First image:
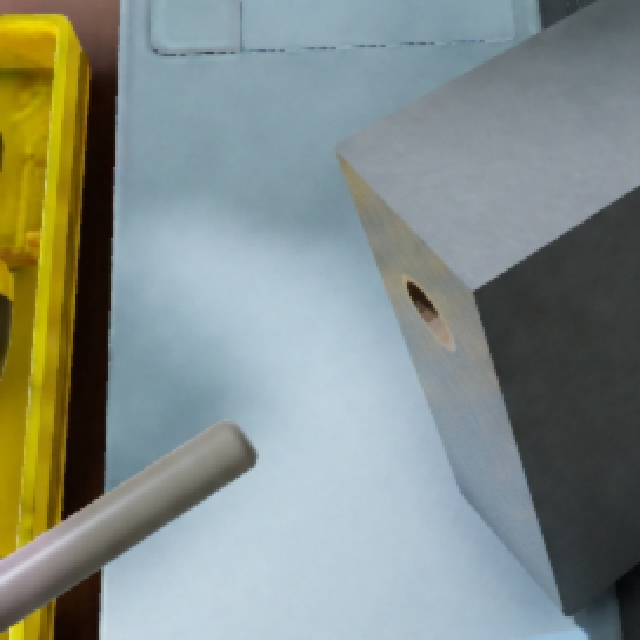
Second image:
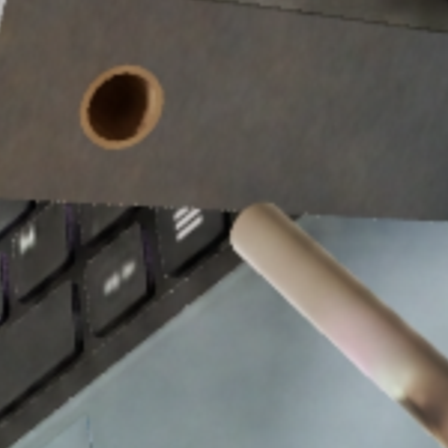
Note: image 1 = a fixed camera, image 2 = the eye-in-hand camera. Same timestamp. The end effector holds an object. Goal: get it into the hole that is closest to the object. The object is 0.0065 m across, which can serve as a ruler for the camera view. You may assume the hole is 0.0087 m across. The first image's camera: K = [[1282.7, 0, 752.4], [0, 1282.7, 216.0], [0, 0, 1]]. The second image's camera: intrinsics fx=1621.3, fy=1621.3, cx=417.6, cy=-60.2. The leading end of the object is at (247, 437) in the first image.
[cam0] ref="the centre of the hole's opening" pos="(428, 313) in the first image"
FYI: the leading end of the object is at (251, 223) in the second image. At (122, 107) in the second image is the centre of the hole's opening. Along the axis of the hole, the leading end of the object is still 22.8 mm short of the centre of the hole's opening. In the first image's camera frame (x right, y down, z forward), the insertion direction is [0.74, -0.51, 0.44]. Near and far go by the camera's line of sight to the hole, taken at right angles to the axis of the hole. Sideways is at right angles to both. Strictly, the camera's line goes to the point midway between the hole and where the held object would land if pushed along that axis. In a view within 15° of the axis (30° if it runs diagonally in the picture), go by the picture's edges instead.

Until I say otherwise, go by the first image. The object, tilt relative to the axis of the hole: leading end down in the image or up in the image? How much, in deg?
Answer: 0°
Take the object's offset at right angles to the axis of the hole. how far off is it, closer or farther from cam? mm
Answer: farther, 9 mm
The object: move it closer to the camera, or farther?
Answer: Closer
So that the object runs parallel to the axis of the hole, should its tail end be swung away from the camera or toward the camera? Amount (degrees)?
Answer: Toward, 7°
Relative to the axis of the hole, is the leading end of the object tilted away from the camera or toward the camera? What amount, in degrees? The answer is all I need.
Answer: Toward, 7°
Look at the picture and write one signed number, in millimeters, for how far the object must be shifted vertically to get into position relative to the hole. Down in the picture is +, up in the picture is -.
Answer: -1 mm
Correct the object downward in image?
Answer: No
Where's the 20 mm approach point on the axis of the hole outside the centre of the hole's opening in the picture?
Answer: (270, 414)
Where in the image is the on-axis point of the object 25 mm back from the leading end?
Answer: (34, 575)
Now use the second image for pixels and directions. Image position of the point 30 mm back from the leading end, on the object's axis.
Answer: (410, 369)
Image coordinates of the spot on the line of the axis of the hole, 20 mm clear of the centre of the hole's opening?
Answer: (192, 171)
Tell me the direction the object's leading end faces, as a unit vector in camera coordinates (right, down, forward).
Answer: [-0.59, -0.35, 0.72]
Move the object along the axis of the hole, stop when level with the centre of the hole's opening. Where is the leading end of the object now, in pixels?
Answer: (167, 148)
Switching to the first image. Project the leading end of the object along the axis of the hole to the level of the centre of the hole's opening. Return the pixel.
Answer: (419, 327)
